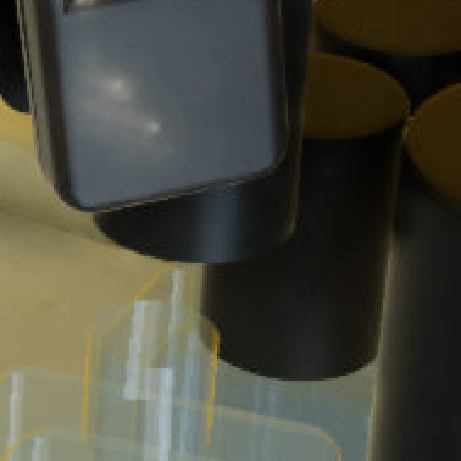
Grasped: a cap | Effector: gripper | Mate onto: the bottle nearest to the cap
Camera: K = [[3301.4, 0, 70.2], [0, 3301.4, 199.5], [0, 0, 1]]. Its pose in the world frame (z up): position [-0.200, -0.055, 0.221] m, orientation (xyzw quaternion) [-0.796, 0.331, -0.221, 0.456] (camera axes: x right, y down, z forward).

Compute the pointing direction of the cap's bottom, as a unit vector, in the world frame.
[-0.02, -0.03, -1.00]
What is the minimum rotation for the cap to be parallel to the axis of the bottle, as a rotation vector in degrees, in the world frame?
[2, -1, 0]
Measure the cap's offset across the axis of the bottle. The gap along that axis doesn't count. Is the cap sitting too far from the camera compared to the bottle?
Yes
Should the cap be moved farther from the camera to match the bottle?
No
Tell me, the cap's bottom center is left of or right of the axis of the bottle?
right
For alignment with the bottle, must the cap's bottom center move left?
yes
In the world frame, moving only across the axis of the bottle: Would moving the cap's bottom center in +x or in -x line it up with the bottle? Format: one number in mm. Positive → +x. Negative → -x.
-3.3
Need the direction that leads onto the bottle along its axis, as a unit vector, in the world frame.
[0.00, 0.00, -1.00]
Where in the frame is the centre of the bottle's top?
(153, 333)
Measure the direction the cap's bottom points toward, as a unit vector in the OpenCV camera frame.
[-0.05, 0.89, 0.45]
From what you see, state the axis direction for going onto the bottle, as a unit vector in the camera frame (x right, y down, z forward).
[-0.05, 0.87, 0.49]
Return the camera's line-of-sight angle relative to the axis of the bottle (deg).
59
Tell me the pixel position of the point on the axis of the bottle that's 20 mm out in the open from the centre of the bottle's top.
(166, 149)
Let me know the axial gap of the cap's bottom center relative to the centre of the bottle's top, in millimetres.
12.2
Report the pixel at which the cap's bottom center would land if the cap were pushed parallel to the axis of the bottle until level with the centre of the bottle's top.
(184, 325)
